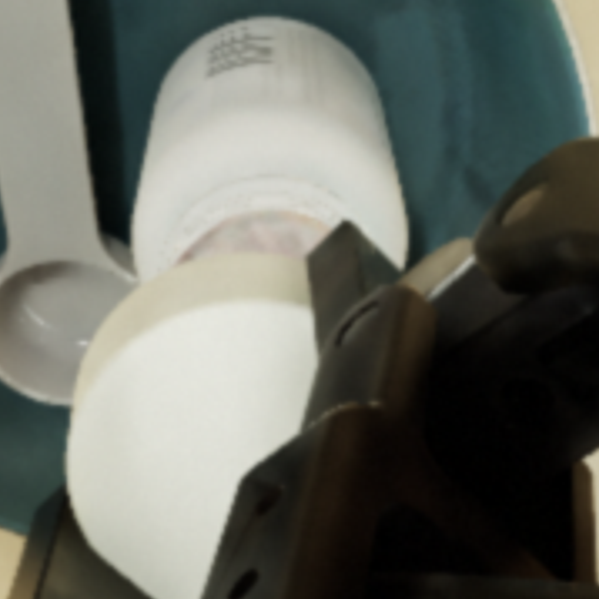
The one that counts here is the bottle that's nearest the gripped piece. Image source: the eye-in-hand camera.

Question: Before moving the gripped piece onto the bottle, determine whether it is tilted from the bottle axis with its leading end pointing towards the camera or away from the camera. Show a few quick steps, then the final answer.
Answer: Leading end at (245, 412)
10 mm back along its center line: (248, 446)
If it were straight, that would be at (244, 455)
The difference has a component of 8.2 px towards the camera
At about 6.7 px/mm, that's 8.2 / 6.7 = 1.2 mm
Its back end leans asin(1.2 / 10) = 7° that way, so its leading end points away from the camera
Answer: away
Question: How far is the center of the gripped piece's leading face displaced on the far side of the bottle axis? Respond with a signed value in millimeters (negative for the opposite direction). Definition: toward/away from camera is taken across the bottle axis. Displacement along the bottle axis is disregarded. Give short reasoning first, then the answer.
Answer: Leading end at (245, 412), bottle at (270, 314)
Gap along the axis ≈ 49.6 mm
Pushed straight on, it lands at (247, 248)
Its miss has a component of 66.8 px towards the camera
Scale that way ≈ 5.44 px/mm
Offset = 66.8 / 5.44 = 12.3 mm
Answer: -12.3
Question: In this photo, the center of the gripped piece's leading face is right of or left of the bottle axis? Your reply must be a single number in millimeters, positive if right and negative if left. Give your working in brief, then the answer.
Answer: Leading end at (245, 412), bottle at (270, 314)
Gap along the axis ≈ 49.6 mm
Pushed straight on, it lands at (247, 248)
Its miss has a component of 23.0 px left
Scale that way ≈ 6.09 px/mm
Offset = 23.0 / 6.09 = 3.8 mm
Answer: -3.8
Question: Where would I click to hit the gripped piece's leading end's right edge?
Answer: (412, 408)
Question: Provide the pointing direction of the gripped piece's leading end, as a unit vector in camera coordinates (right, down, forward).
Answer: [-0.08, -0.41, 0.91]
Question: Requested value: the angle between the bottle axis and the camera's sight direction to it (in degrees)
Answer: 28°
